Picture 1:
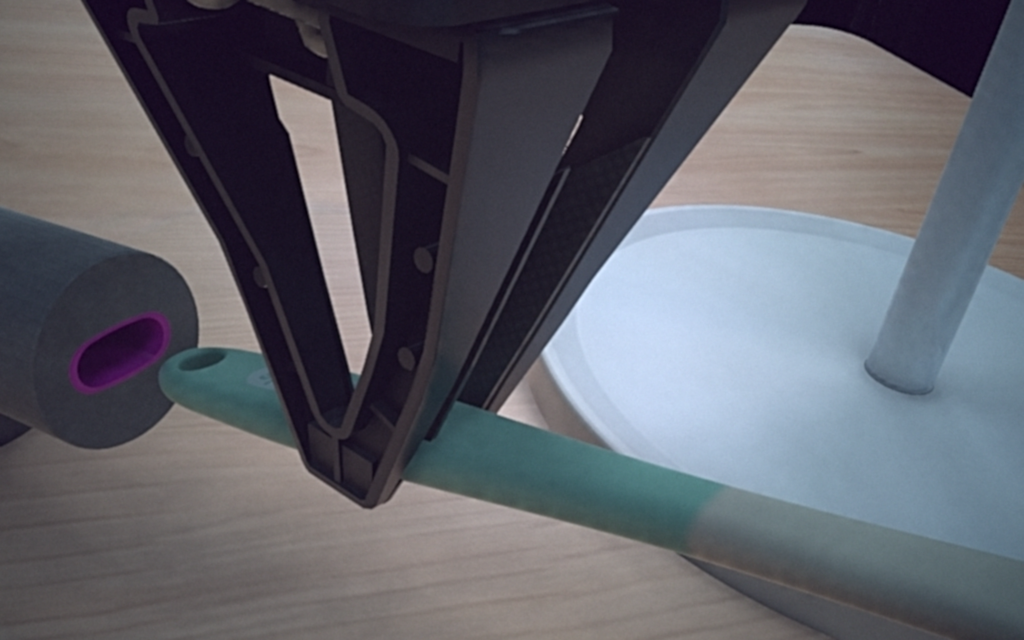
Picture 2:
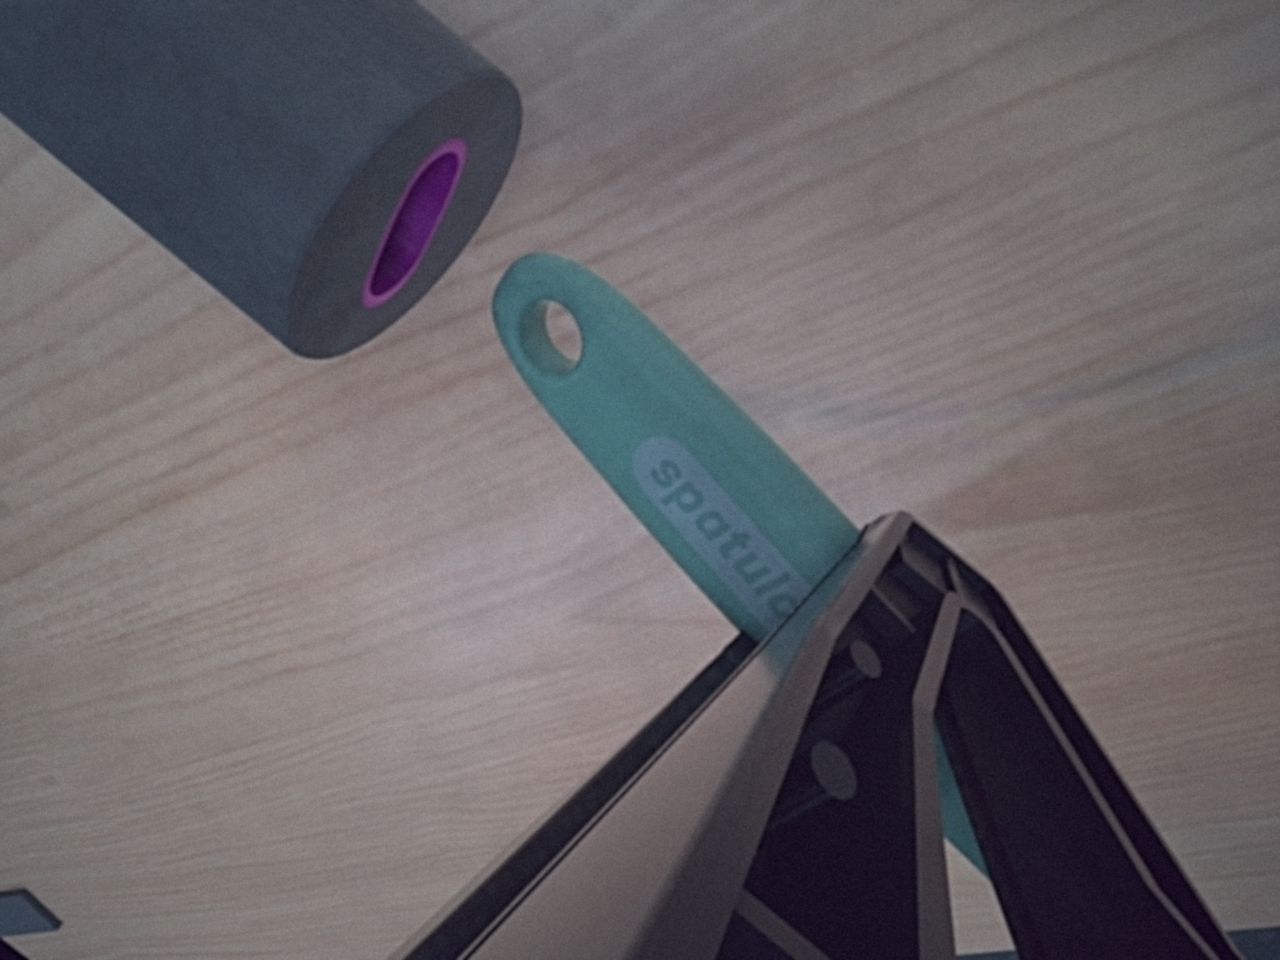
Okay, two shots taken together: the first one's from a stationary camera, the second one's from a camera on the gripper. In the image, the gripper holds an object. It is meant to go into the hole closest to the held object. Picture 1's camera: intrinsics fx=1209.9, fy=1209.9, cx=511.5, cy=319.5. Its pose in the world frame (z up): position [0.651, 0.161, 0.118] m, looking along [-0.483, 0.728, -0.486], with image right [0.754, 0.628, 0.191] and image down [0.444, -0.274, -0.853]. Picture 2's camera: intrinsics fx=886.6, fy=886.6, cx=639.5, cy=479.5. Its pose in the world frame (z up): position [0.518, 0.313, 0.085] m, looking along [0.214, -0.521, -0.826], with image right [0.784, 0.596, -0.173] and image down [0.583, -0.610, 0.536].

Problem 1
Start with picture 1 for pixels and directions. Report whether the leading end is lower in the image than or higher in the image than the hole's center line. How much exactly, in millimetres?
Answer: Higher, 0.8 mm

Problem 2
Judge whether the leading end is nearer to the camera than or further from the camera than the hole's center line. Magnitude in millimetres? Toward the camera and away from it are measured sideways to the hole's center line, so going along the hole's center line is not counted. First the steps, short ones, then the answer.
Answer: Picture 1: leading end at (175, 367), hole at (121, 352)
Picture 2: leading end at (507, 272), hole at (413, 227)
Let g be the gap along the axis, d the offset away from picture 1's camera, and s the offset downward in picture 1
s ≈ -0.8 mm
In picture 1 it looks 8.9 mm out along the axis: 0.67 g + 0.74 d = 8.9
In picture 2 it looks -2.5 mm across the axis (down is positive): -0.99 d + 0.12 s = -2.5
Solving: g = 10.6 mm, d = 2.4 mm
So: Further, 2.4 mm

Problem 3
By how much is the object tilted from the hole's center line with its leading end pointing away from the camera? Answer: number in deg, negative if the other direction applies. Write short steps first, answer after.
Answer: If it were straight, the object would be seen about 45° from end-on
It's seen about 37° from end-on
Its tail end leans 45 - 37 = 8° nearer to the camera, so its leading end points further from the camera
So: +8
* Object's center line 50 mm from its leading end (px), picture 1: (386, 426)
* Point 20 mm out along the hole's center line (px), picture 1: (202, 383)
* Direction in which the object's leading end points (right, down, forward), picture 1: [-0.77, -0.14, 0.62]
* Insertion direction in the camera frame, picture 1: [-0.82, -0.24, 0.52]
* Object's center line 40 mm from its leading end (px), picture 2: (781, 564)
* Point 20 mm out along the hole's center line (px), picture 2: (565, 352)
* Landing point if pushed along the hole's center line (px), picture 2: (427, 206)
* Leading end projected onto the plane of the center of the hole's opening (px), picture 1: (134, 351)

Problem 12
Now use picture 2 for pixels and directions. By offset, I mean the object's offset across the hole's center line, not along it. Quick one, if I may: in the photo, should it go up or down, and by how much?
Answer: Down, 2.6 mm

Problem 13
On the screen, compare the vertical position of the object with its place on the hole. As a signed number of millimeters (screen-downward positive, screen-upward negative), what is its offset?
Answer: -2.6 mm

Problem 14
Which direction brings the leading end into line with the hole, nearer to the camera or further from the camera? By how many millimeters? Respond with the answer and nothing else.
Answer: Further, 0.4 mm

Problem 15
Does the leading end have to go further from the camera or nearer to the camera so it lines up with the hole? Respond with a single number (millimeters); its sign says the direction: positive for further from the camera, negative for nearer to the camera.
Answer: +0.4
